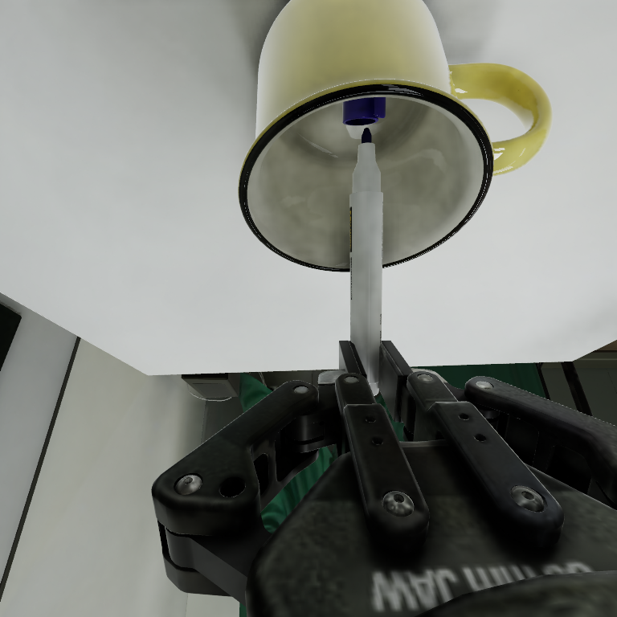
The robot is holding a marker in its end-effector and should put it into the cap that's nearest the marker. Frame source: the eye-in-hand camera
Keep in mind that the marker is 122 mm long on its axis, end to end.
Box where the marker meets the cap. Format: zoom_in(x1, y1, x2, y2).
zoom_in(310, 80, 420, 190)
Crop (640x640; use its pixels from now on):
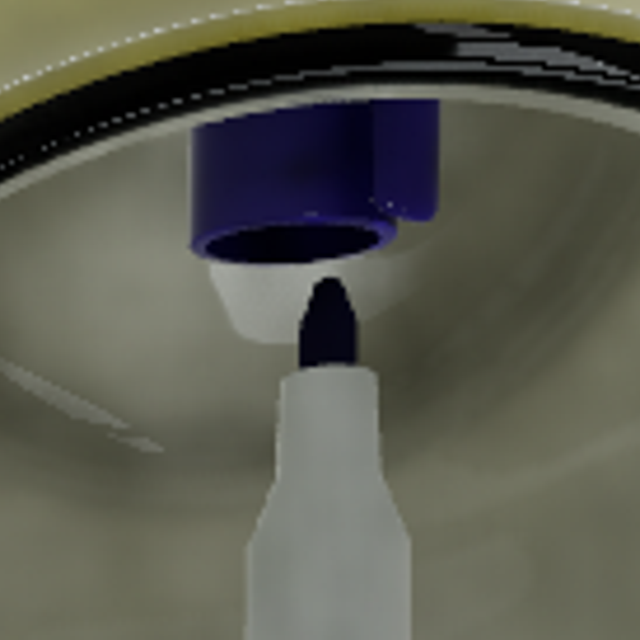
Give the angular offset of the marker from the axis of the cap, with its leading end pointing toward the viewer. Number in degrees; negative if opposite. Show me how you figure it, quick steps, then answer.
If it were straight, the marker would be seen about 79° from end-on
It's seen about 70° from end-on
Its tail end leans 79 - 70 = 9° toward the viewer, so its leading end points away from the viewer
Final answer: -9
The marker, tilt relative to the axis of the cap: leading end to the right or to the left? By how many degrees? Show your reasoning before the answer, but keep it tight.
Leading end at x=328, y=276
20 mm back along its center line: x=327, y=553
If it were straight, that would be at x=322, y=560
The difference has a component of 4.8 px to the right
At about 13.02 px/mm, that's 4.8 / 13.02 = 0.4 mm
Its tail end leans asin(0.4 / 20) = 1° that way, so its leading end points to the left
Final answer: left, 1°
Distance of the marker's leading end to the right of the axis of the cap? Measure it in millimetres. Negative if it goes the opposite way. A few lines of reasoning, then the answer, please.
Leading end at x=328, y=276, cap at x=292, y=244
Gap along the axis ≈ 2.4 mm
Pushed straight in, it lands at x=329, y=241
Its miss has a component of 37.1 px to the right
Scale that way ≈ 13.42 px/mm
Offset = 37.1 / 13.42 = 2.8 mm
Final answer: 2.8
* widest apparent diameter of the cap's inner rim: 176 px
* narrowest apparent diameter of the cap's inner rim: 39 px
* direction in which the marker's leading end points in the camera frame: [-0.02, -0.99, -0.13]
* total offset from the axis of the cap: 2.8 mm
